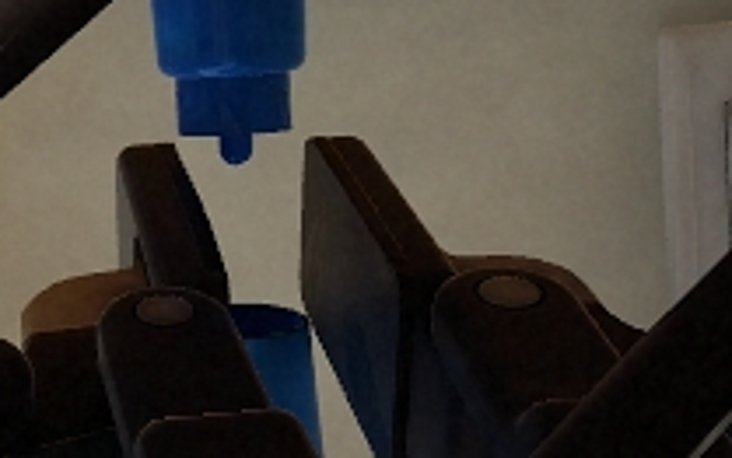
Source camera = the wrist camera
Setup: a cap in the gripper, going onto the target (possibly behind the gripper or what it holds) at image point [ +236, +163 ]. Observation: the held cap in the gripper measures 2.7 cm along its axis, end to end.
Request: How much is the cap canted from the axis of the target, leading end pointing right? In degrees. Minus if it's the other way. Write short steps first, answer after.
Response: Leading end at [245, 318]
10 mm back along its center line: [247, 402]
If it were straight, that would be at [250, 404]
The difference has a component of 2.3 px left
At about 8.83 px/mm, that's 2.3 / 8.83 = 0.3 mm
Its back end leans asin(0.3 / 10) = 2° that way, so its leading end points right
Answer: 2

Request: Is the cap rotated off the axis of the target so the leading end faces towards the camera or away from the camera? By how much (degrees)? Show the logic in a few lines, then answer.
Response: Leading end at [245, 318]
10 mm back along its center line: [247, 402]
If it were straight, that would be at [250, 404]
The difference has a component of 2.0 px away from the camera
At about 2.18 px/mm, that's 2.0 / 2.18 = 0.9 mm
Its back end leans asin(0.9 / 10) = 5° that way, so its leading end points towards the camera
Answer: towards, 5°
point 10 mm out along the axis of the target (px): [242, 253]
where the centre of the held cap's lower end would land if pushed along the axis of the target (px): [236, 156]
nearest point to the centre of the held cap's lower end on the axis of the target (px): [246, 333]
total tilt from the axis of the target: 5°
